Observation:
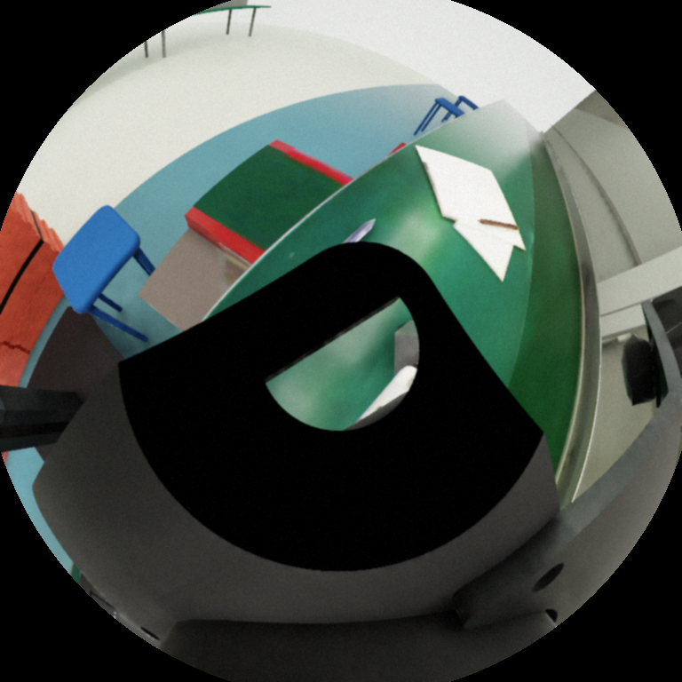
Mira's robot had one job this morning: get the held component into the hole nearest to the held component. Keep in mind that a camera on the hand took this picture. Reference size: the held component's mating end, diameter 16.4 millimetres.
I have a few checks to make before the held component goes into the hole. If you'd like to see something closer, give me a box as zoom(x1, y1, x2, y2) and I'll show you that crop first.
zoom(370, 300, 470, 400)
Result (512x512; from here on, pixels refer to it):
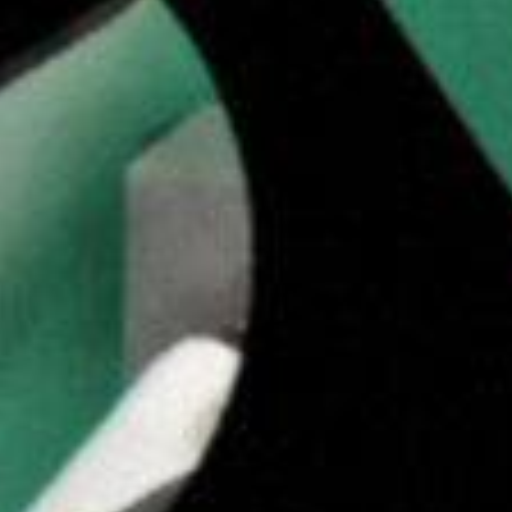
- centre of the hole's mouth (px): [270, 315]
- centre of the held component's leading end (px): [244, 331]
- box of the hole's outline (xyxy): [210, 255, 332, 373]
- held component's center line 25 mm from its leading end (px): [193, 404]
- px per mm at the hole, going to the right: 6.3
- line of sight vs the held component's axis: 30 degrees
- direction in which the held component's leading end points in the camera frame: [0.54, -0.33, 0.78]
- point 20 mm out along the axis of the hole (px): [233, 371]
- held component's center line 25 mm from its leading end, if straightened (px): [194, 403]
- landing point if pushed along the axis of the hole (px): [247, 327]
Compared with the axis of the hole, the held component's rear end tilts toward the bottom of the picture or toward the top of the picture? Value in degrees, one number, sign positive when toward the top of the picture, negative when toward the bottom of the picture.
0
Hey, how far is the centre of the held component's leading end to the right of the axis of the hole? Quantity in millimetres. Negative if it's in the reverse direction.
-3
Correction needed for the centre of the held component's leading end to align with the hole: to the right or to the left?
right
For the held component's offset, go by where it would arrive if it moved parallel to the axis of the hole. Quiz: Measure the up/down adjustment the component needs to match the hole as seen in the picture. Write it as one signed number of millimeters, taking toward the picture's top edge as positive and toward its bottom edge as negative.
+3 mm
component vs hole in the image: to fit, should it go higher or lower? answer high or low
high
